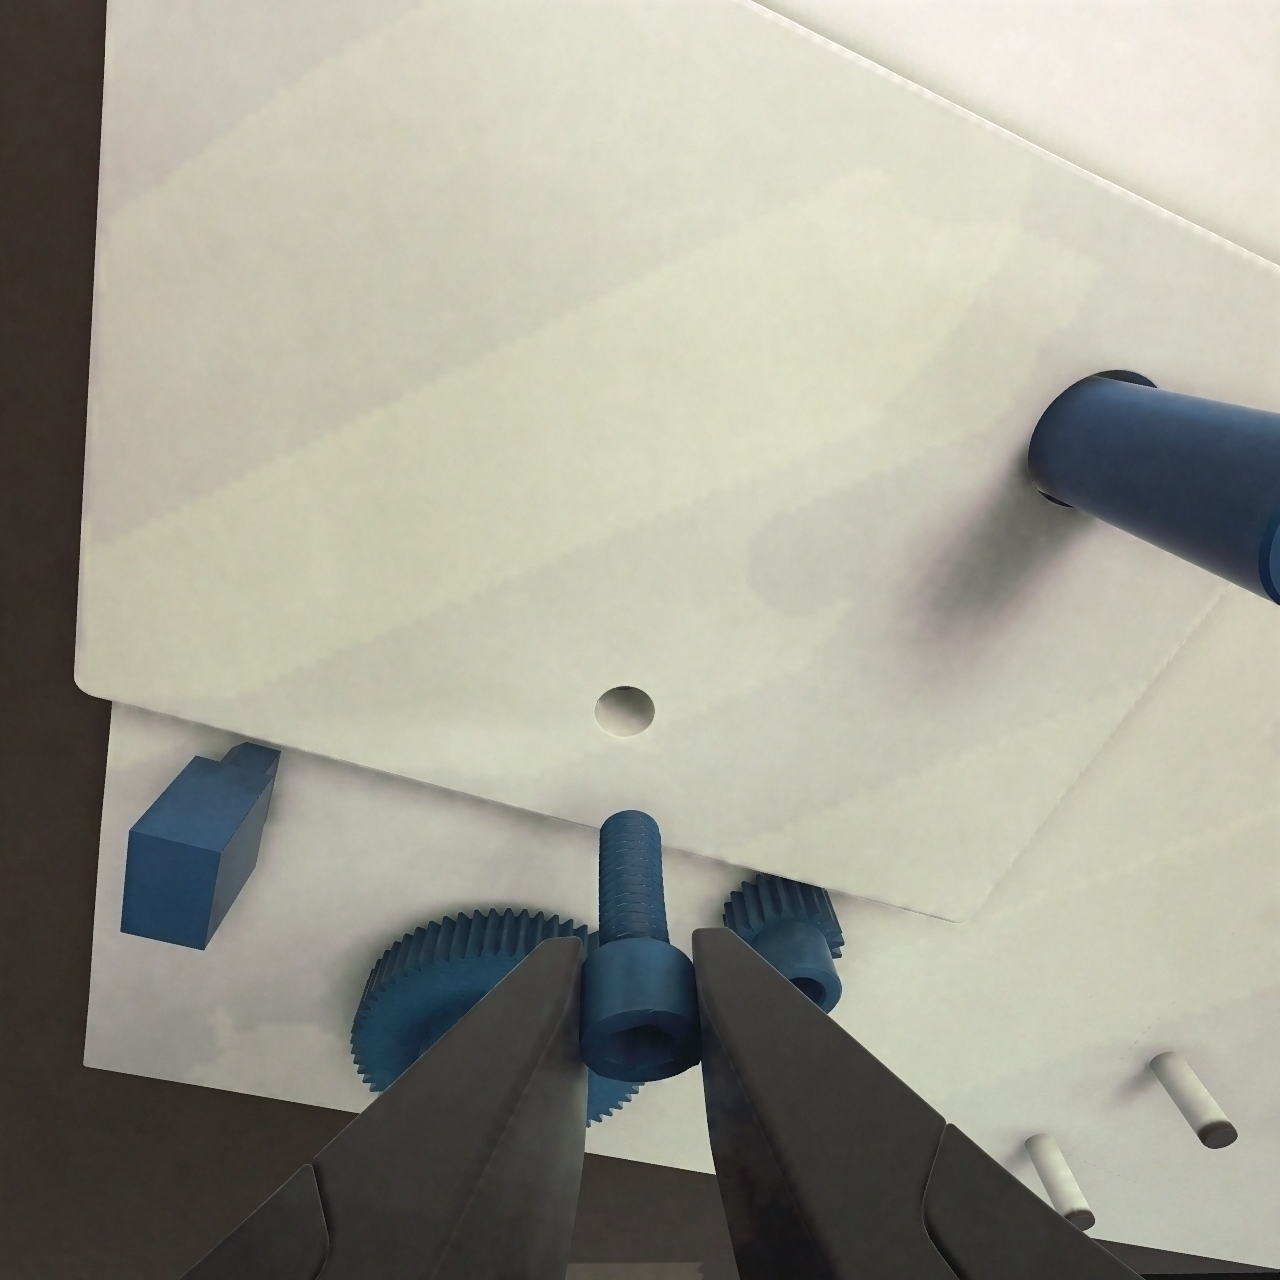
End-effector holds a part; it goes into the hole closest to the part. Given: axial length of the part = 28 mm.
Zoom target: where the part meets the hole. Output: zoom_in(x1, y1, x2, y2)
zoom_in(420, 580, 870, 1030)
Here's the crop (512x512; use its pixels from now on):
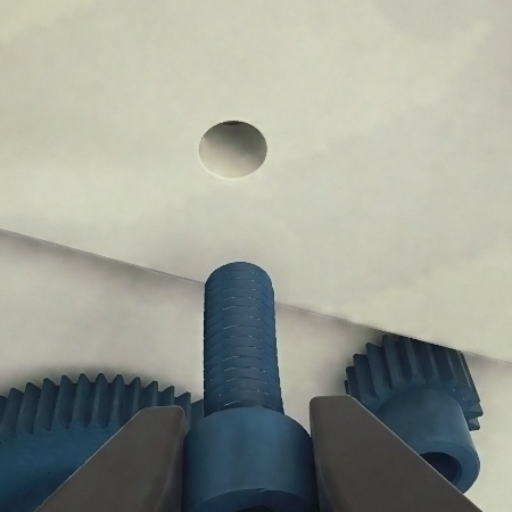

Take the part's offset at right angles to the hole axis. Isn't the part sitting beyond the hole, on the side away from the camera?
Yes

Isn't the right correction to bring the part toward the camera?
Yes

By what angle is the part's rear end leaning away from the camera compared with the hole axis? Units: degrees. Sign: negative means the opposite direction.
4.5

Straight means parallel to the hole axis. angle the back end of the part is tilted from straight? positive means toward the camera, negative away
-4.5°

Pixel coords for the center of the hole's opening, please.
(232, 150)

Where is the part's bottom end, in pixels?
(238, 287)

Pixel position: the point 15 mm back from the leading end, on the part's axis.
(244, 401)

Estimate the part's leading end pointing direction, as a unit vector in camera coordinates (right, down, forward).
[-0.05, -0.51, 0.86]

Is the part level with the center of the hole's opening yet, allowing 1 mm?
no

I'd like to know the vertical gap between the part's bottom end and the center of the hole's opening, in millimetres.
20.1

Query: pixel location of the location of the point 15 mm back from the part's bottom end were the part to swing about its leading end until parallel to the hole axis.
(243, 393)
